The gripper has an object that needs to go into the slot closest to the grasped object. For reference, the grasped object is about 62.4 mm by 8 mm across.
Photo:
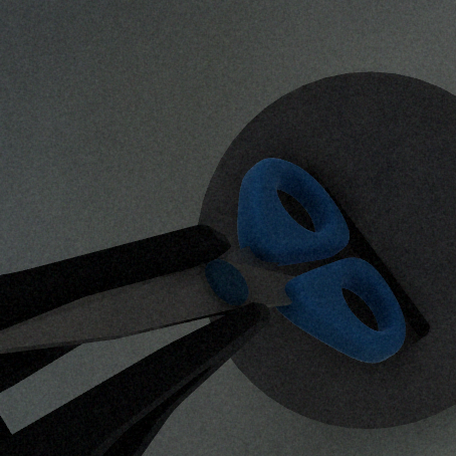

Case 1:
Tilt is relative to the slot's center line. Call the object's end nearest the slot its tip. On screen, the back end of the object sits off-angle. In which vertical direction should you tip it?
Up

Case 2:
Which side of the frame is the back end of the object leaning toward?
Left

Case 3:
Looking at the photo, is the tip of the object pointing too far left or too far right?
It's pointing too far right.

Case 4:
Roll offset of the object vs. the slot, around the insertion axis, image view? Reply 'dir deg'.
cw 4.4
